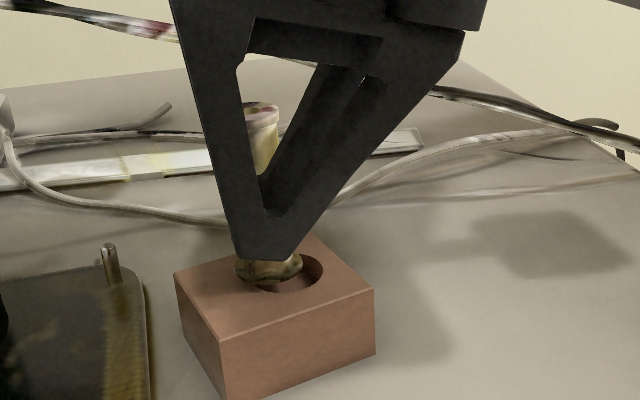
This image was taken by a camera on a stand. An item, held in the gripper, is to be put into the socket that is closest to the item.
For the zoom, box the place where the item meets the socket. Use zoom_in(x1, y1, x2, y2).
zoom_in(210, 190, 380, 360)
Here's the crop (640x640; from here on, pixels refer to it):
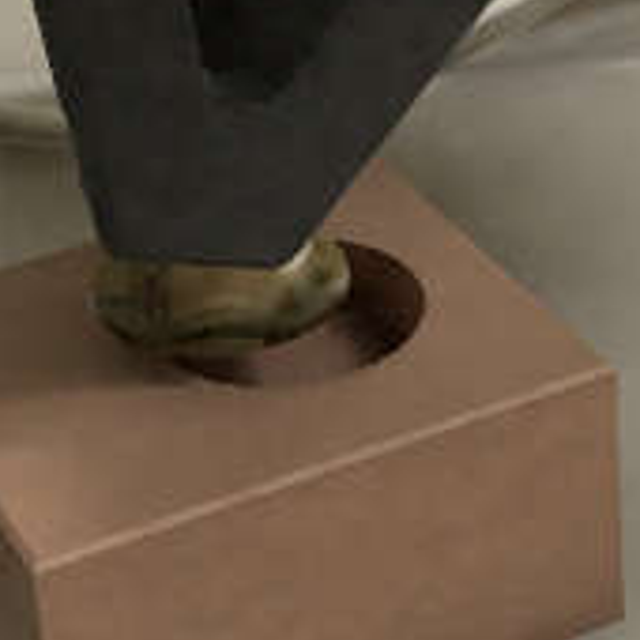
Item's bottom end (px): [220, 286]
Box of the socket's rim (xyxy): [145, 238, 426, 386]
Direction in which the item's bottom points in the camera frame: [0.04, 0.90, 0.44]
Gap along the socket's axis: 2.7 mm
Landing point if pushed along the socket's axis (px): [223, 316]

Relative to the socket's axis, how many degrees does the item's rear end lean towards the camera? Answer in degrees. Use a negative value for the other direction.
0

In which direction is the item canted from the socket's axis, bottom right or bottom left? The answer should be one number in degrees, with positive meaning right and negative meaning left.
-1

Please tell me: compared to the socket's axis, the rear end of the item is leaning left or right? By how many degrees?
1 degree right

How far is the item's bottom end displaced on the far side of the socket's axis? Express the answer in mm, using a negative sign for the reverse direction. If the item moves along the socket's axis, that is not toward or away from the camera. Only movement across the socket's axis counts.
0.0

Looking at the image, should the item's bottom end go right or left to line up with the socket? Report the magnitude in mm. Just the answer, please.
5.0 mm right

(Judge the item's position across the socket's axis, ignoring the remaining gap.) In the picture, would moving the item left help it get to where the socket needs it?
No
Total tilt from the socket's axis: 1 degree
